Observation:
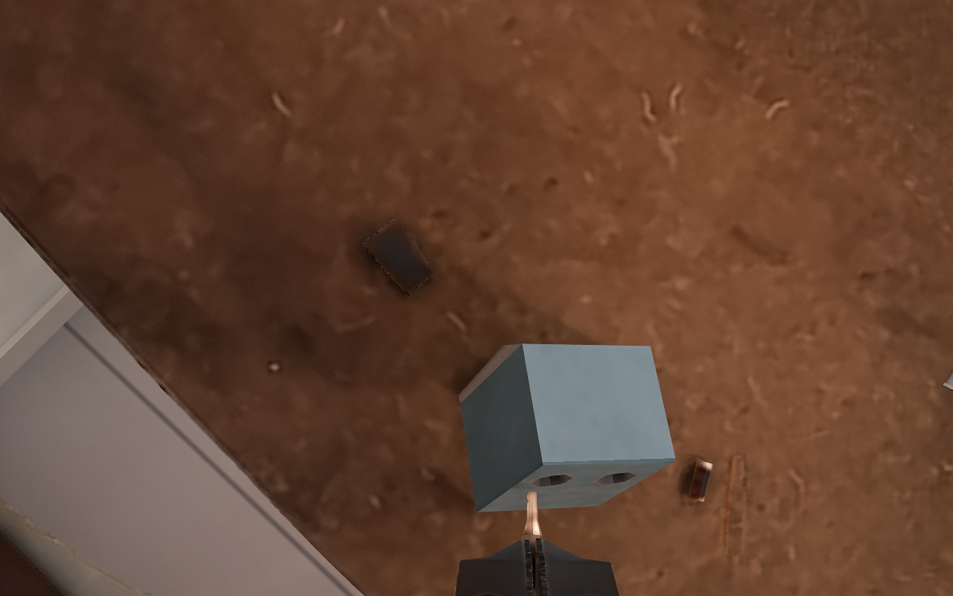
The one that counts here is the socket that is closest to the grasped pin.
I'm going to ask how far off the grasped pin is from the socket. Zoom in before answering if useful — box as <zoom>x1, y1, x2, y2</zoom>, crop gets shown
<zoom>460, 446, 610, 596</zoom>
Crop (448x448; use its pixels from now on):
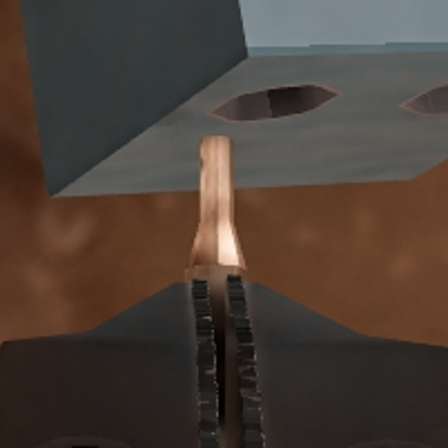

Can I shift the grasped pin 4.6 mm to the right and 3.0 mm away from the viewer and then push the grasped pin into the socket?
Not yet. Tilt the grasped pin's back end 9.4 degrees to the right, pivoting on its leading end. Then make that move, and slide it straight in.
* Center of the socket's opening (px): (274, 103)
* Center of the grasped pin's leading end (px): (216, 139)
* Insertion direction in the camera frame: [-0.14, -0.90, 0.40]
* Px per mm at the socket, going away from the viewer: 3.3
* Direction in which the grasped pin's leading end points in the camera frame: [0.02, -0.91, 0.41]
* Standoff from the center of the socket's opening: 2.7 mm
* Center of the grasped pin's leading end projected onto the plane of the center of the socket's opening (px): (210, 104)
